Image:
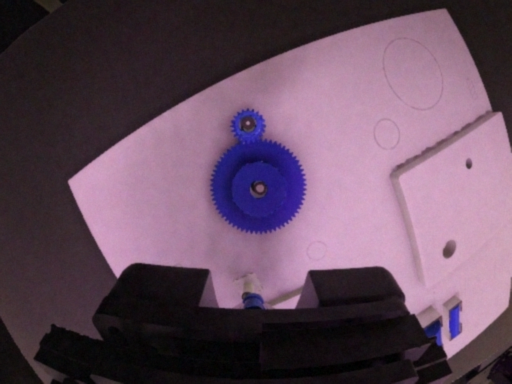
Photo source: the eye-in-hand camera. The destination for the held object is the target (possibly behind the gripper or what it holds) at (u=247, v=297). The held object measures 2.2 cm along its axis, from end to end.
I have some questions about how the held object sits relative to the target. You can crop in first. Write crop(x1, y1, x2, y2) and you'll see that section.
crop(210, 240, 310, 340)
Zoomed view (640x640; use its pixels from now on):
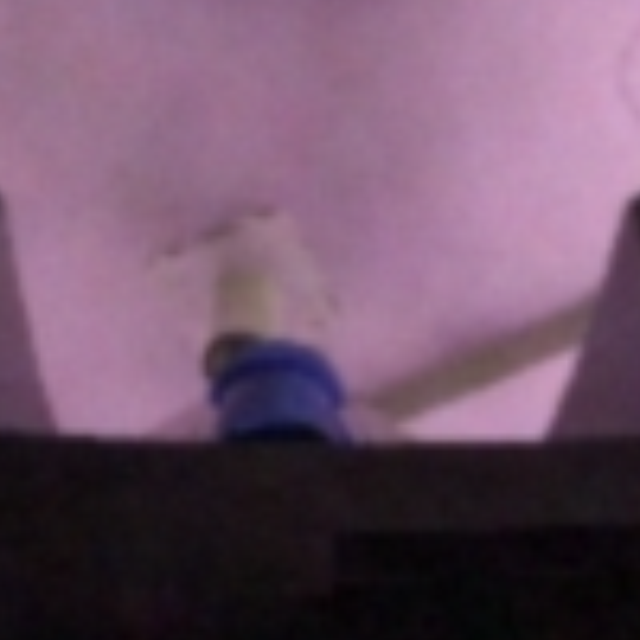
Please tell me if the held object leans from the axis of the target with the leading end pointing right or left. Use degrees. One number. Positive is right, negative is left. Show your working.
Leading end at [275, 394]
10 mm back along its center line: [275, 446]
If it were straight, that would be at [274, 446]
The difference has a component of 1.1 px right
At about 9.89 px/mm, that's 1.1 / 9.89 = 0.1 mm
Its rear end leans asin(0.1 / 10) = 1° that way, so its leading end points left
=> -1
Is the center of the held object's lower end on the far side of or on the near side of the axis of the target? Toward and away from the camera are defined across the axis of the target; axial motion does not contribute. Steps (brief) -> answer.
Leading end at [275, 394], target at [240, 366]
Gap along the axis ≈ 3.0 mm
Pushed straight on, it lands at [276, 379]
Its miss has a component of 11.8 px to the far side
Scale that way ≈ 7.54 px/mm
Offset = 11.8 / 7.54 = 1.6 mm
=> far side
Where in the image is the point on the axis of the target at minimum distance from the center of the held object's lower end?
[239, 380]
